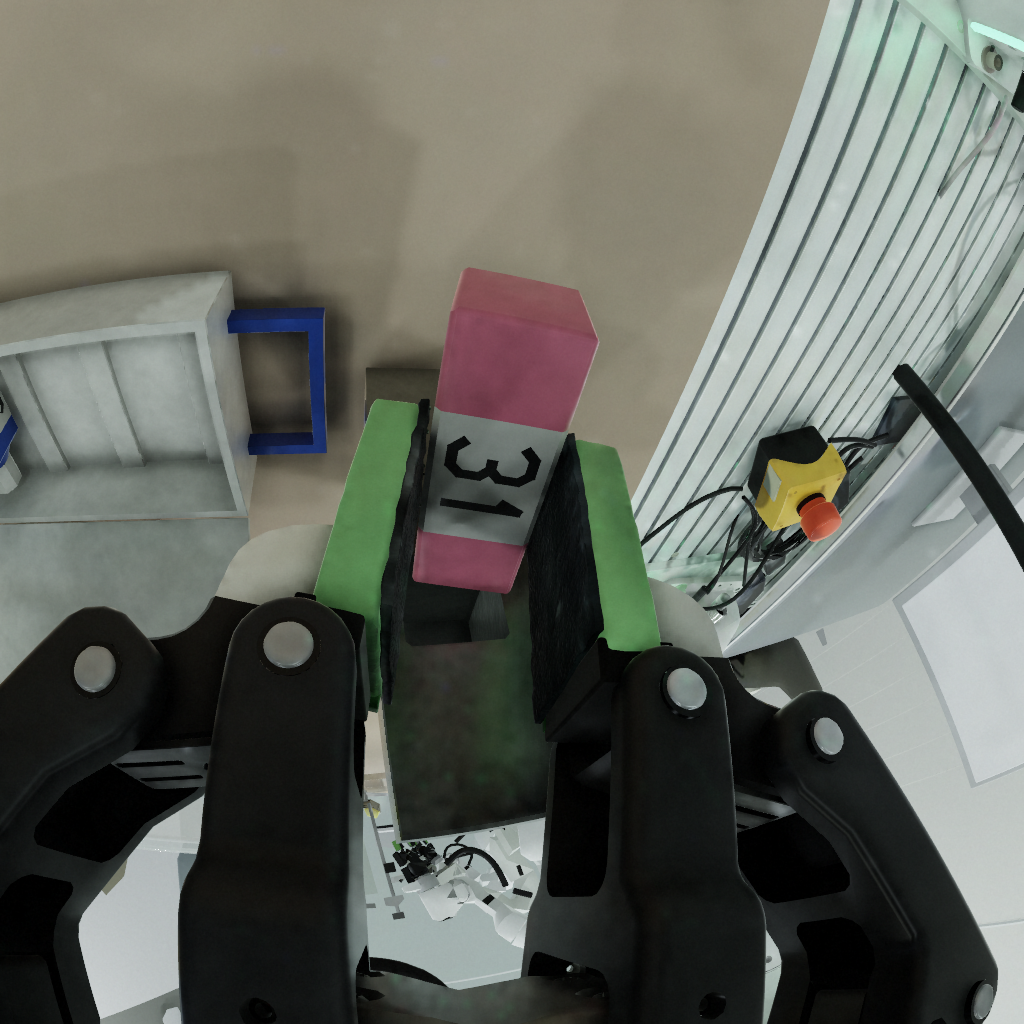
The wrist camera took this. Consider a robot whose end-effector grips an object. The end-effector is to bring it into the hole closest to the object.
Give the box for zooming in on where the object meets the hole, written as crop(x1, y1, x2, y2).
crop(140, 210, 730, 800)
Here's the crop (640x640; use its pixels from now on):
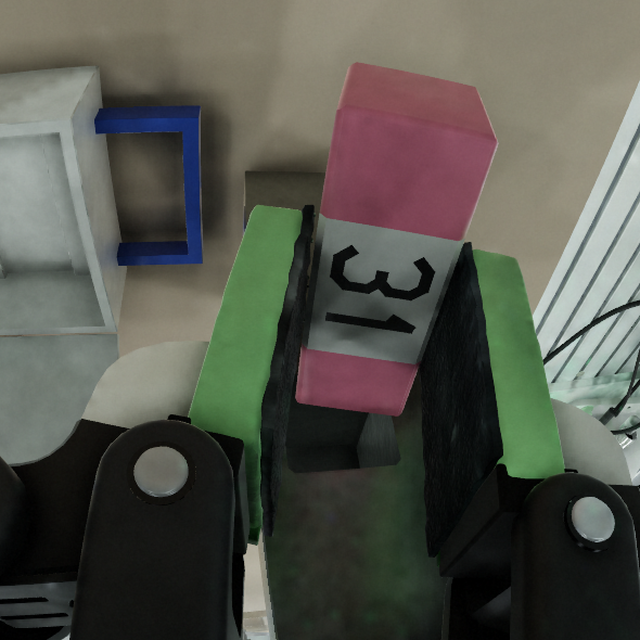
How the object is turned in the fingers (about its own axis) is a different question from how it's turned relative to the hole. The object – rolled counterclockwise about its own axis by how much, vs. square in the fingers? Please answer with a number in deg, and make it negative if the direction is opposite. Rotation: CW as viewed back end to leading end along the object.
0
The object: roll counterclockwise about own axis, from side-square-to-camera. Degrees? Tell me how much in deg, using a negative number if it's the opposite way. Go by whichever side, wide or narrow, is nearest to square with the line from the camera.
7
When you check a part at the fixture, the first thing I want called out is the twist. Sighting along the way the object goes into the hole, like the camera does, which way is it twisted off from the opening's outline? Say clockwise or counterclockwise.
clockwise
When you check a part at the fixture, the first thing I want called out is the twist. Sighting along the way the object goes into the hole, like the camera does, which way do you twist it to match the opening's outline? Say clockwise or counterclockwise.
counterclockwise
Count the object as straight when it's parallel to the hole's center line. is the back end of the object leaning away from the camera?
yes
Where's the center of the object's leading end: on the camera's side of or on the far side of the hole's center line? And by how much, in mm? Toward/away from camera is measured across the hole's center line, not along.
8.7 mm to the far side
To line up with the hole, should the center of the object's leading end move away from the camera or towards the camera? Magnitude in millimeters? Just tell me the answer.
8.7 mm towards
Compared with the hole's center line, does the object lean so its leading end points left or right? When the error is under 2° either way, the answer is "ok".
ok
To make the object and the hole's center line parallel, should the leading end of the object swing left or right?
Left
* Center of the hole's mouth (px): (338, 419)
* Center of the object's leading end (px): (350, 372)
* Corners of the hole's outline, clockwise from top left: (278, 375), (381, 370), (402, 464), (288, 473)
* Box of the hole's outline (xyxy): [278, 370, 402, 473]
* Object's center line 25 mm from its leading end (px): (375, 268)
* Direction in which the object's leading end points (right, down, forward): [-0.22, 0.70, 0.68]
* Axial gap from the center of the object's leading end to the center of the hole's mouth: 2.9 mm
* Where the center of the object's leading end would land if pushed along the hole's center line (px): (348, 381)
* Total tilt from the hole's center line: 6°
